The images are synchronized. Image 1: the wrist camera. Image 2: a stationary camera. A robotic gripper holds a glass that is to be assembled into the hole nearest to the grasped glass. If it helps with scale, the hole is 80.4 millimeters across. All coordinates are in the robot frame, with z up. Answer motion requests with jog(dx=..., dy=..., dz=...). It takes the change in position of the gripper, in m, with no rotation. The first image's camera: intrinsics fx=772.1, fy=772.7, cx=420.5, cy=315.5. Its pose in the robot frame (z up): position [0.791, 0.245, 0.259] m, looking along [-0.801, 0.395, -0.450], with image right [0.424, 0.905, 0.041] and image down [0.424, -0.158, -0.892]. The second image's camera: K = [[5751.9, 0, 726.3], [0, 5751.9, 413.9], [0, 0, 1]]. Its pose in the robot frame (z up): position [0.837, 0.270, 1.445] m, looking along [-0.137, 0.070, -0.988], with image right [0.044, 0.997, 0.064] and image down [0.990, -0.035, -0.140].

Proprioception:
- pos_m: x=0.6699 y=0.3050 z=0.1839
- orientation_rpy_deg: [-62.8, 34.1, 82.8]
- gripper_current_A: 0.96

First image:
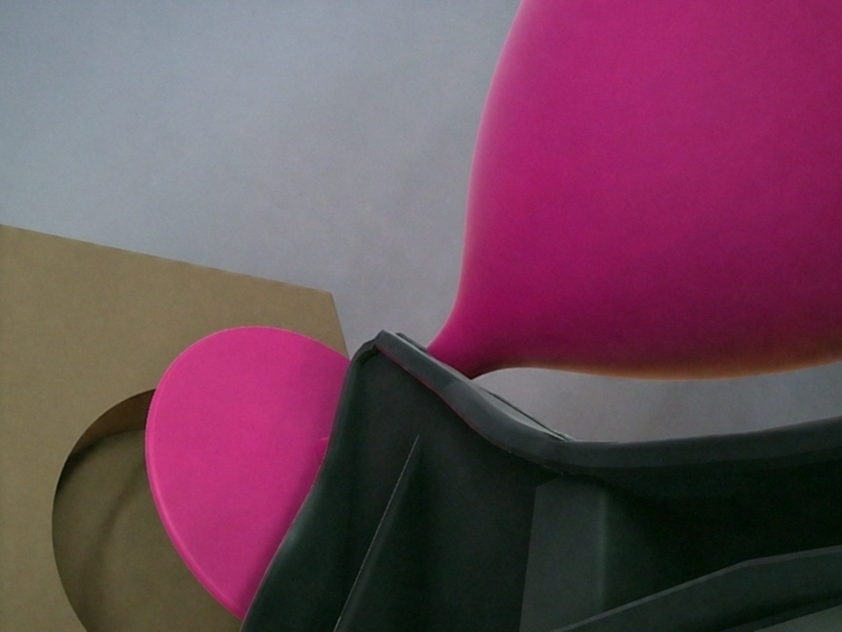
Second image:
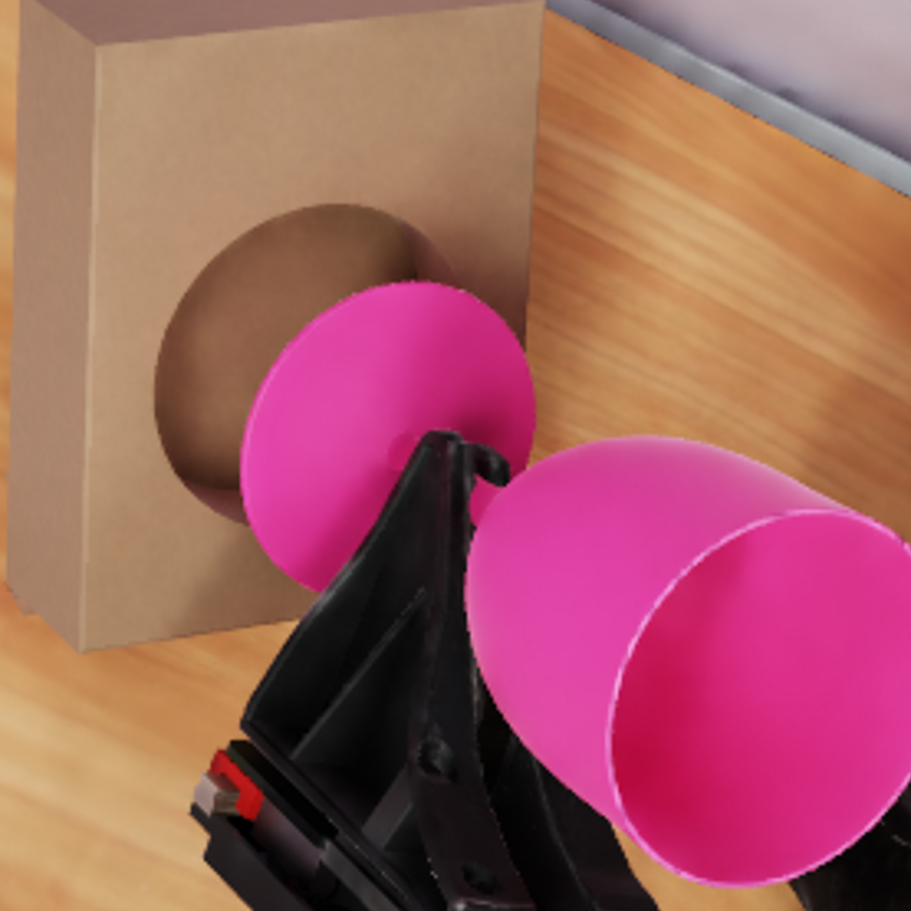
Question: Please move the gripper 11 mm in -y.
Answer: jog(dx=0.0000, dy=-0.0110, dz=0.0000)
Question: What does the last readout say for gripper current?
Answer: 0.96 A
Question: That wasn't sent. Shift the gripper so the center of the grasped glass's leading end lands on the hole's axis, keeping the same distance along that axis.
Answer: jog(dx=-0.0031, dy=-0.0007, dz=0.0023)
